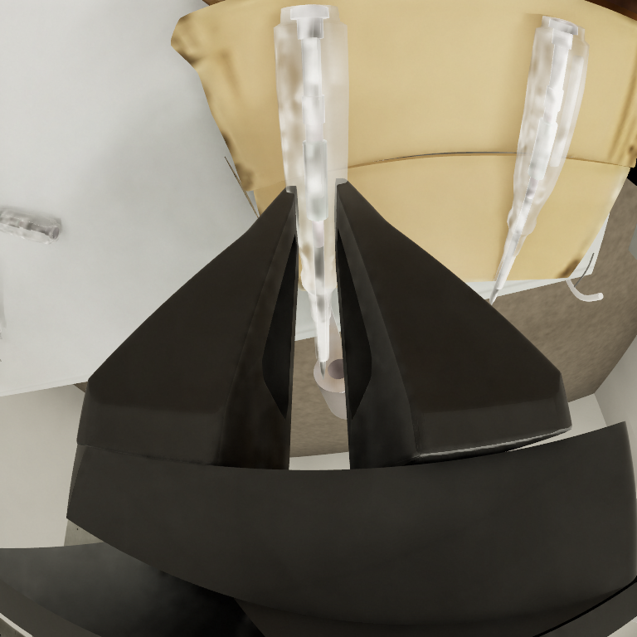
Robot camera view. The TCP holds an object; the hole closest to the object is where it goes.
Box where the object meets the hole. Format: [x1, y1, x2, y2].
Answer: [270, 320, 370, 420]
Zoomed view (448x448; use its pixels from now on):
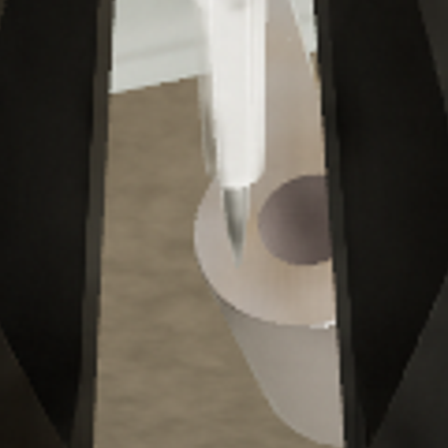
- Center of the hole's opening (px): (310, 219)
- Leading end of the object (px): (237, 251)
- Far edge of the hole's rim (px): (292, 178)
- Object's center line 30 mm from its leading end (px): (231, 81)
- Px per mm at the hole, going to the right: 8.9
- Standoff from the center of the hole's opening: 4.5 mm
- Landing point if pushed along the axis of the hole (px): (246, 271)

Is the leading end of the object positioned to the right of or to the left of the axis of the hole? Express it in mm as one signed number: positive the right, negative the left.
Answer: -8.8

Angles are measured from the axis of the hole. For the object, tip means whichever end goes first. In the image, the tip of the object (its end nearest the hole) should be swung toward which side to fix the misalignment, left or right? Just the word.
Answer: right

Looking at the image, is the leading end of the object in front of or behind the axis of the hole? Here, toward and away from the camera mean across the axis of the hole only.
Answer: In front

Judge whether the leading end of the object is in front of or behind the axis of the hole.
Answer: In front
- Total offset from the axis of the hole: 9.4 mm
